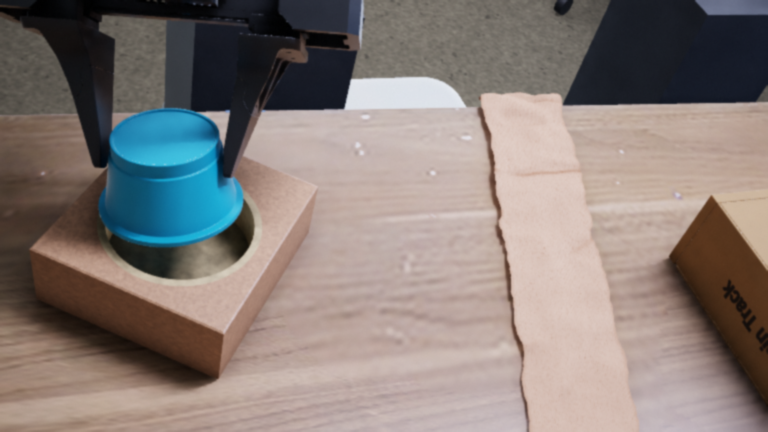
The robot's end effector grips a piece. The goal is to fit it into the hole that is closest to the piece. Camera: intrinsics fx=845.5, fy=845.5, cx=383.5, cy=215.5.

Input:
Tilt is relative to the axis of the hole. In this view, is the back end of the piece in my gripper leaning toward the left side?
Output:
Yes
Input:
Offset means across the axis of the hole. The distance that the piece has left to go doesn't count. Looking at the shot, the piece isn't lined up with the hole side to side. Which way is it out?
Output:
Left
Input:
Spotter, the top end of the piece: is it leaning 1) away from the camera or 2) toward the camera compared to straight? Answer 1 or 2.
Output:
1
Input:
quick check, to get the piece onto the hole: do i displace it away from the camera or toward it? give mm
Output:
toward the camera, 7 mm
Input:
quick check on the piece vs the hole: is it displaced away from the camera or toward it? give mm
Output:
away from the camera, 7 mm
